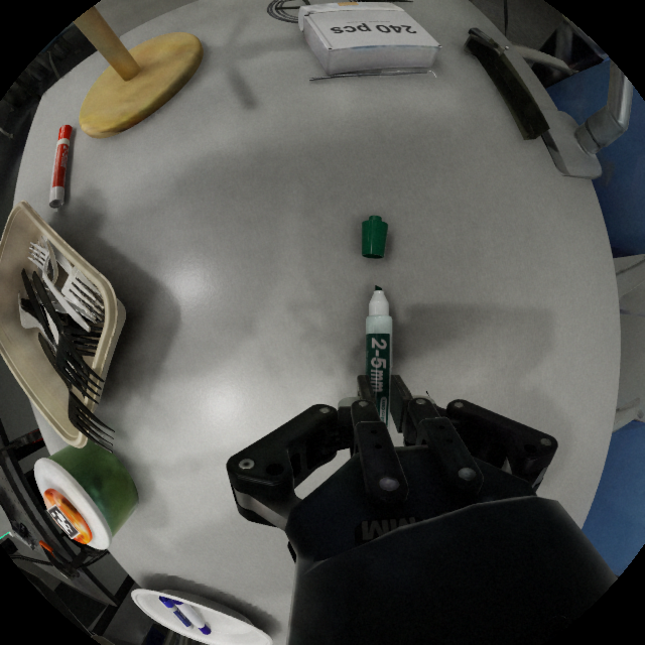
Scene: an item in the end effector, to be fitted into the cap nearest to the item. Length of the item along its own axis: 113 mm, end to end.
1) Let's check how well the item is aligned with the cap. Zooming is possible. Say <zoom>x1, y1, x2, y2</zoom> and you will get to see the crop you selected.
<zoom>330, 220, 440, 330</zoom>
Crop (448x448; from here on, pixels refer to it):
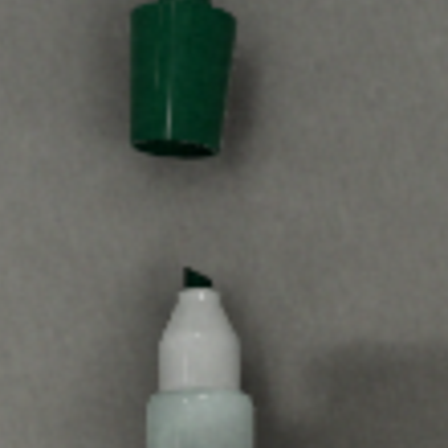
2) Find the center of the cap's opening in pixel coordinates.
(174, 149)
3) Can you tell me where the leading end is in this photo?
(192, 266)
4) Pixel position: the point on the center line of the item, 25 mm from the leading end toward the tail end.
(194, 416)
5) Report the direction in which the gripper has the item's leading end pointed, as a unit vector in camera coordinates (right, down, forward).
[0.03, -0.99, 0.14]
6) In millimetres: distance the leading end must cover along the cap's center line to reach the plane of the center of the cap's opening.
19.0 mm
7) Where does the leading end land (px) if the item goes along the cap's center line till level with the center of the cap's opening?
(201, 154)
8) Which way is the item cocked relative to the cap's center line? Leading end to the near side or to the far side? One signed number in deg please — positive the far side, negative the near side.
10
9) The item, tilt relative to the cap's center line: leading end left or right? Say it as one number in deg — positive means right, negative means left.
-6
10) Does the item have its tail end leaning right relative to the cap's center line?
yes
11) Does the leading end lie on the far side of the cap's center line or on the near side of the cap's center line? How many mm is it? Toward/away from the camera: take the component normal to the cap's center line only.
Unclear from this view: somewhere between 6.0 mm to the near side and 8.0 mm to the far side. I'd look again from closer, or from another side.
